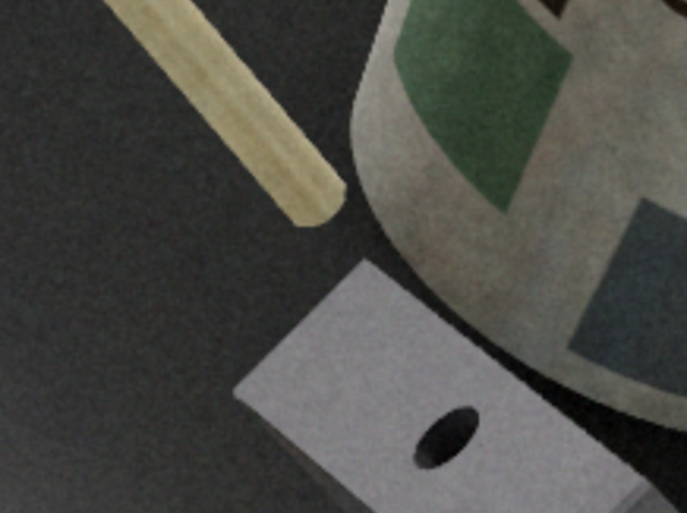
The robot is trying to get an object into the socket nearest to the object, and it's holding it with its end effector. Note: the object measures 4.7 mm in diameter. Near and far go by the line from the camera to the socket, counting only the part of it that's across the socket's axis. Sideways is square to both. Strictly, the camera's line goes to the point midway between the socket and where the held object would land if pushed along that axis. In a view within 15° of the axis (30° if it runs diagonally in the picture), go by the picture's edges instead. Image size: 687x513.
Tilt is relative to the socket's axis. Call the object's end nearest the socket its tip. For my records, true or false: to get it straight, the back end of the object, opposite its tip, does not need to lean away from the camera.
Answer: False
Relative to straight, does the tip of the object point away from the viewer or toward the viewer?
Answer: away
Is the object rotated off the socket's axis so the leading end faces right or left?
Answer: Left
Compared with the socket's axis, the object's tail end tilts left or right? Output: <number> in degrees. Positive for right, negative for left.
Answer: 3
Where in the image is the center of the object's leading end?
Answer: [323, 207]
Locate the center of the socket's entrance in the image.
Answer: [446, 438]
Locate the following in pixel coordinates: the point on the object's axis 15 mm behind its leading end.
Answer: [206, 70]
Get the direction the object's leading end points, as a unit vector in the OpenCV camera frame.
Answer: [0.55, 0.65, 0.53]
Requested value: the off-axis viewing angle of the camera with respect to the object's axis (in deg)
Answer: 61°
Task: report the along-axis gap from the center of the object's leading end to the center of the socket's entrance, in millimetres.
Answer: 21.1 mm
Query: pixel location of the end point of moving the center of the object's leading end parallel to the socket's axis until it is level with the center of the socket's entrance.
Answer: [496, 391]
